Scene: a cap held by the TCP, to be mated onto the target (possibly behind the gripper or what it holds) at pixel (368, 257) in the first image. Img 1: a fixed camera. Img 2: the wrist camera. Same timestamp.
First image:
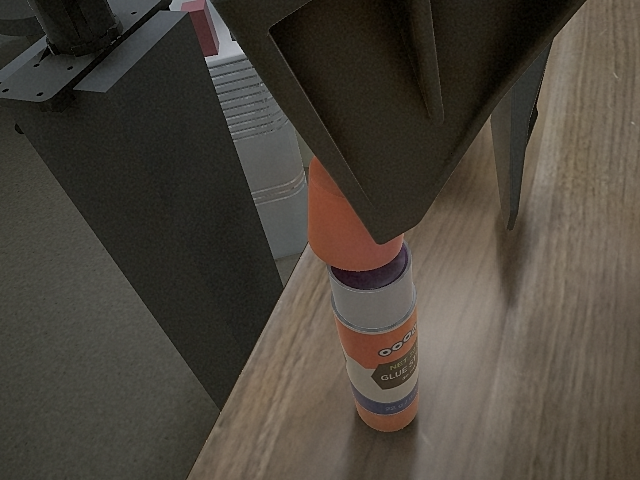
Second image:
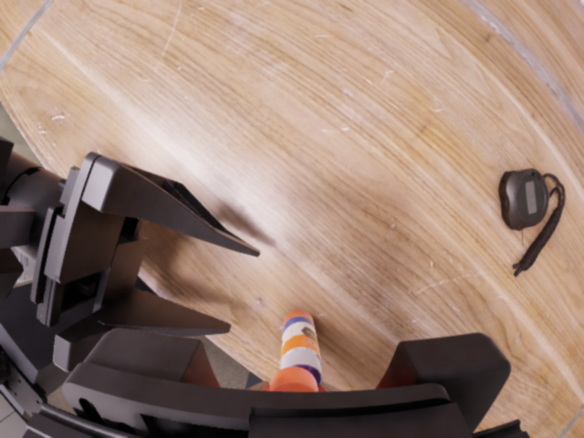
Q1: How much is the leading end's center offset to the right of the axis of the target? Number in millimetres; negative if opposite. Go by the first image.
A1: -3
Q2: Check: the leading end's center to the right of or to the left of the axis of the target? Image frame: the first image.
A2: left
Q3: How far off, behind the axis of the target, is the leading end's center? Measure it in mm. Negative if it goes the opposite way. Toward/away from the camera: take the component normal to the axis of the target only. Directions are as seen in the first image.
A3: 4
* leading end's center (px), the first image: (355, 236)
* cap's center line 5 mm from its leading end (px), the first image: (356, 223)
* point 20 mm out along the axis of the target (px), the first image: (361, 208)
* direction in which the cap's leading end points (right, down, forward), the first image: [-0.01, 0.71, 0.71]
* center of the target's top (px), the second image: (302, 380)
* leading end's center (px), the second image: (293, 387)
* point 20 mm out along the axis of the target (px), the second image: (303, 400)
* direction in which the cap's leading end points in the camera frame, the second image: [0.00, 0.15, 0.99]
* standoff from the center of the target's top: 5 mm
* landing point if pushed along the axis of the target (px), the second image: (293, 383)
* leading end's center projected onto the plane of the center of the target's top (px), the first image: (356, 247)
